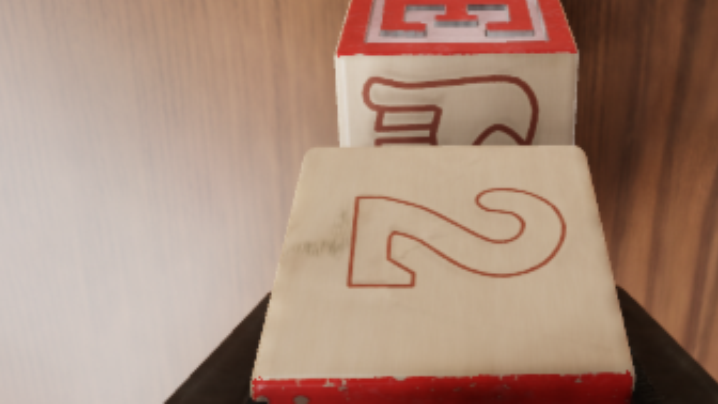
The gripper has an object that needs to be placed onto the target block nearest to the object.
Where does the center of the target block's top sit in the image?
(458, 163)
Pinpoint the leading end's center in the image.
(446, 249)
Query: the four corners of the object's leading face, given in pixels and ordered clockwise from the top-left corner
(303, 143), (586, 142), (567, 339), (321, 343)
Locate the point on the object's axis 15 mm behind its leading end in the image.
(445, 354)
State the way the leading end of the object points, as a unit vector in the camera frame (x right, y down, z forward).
[-0.05, -0.47, 0.88]
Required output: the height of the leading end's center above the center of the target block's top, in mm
11 mm
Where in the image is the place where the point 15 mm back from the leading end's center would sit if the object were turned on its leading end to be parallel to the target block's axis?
(446, 340)
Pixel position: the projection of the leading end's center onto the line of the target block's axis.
(459, 214)
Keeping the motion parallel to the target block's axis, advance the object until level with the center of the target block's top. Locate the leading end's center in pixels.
(445, 195)
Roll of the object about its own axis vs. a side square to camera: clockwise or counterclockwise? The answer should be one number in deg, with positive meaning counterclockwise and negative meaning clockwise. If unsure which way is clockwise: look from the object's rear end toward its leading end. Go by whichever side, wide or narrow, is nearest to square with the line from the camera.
0
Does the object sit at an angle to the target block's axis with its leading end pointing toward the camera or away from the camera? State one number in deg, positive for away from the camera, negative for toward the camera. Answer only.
-7
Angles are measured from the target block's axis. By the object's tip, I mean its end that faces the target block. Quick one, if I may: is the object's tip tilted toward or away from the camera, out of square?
Toward
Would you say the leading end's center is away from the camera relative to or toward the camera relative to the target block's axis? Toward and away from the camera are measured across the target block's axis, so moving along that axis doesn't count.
Away
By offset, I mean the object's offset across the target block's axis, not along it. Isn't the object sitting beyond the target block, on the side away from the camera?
Yes
